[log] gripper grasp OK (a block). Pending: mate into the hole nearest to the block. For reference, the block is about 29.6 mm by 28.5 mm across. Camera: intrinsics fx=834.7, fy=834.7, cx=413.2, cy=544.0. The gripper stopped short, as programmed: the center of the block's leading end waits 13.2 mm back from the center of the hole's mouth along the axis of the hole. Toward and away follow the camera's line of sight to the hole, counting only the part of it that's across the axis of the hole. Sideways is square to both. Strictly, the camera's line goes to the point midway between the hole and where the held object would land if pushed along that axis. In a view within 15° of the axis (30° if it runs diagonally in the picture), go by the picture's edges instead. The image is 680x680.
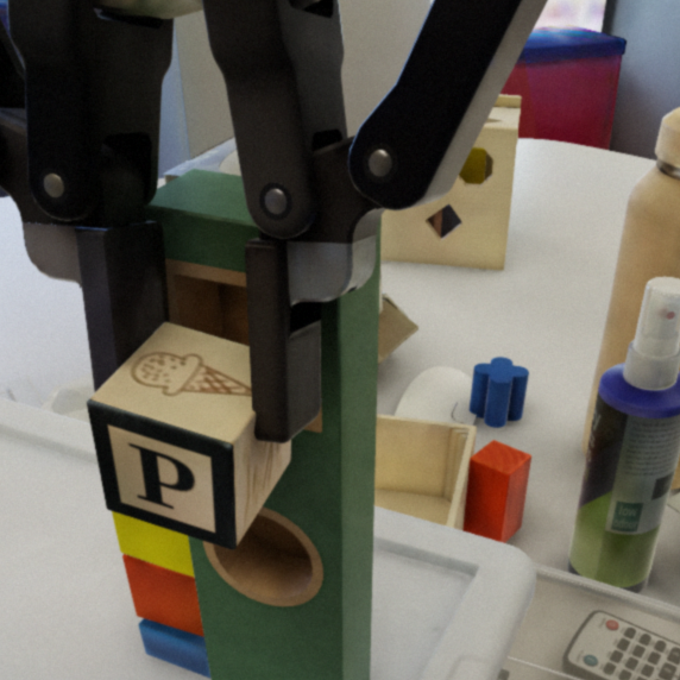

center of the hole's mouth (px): (243, 348)
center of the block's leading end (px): (231, 393)
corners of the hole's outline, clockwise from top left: (173, 273), (304, 297), (308, 419), (190, 393)
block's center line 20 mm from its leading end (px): (188, 447)
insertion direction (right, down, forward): [0.30, -0.61, 0.74]
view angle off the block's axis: 44 degrees
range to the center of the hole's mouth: 20.1 cm
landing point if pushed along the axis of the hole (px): (257, 366)
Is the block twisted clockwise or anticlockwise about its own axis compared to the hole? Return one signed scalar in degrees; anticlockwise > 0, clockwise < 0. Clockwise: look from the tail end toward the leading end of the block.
-7
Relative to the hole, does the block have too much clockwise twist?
Yes.
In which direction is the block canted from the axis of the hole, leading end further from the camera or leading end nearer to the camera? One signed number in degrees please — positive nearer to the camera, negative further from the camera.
3
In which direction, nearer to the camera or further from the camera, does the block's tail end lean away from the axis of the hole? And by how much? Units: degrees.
3 degrees further
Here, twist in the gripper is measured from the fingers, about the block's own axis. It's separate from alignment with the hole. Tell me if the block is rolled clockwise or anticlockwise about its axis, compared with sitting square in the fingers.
clockwise
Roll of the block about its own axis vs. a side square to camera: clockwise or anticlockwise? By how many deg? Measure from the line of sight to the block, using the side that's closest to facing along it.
30 degrees anticlockwise
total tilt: 5 degrees
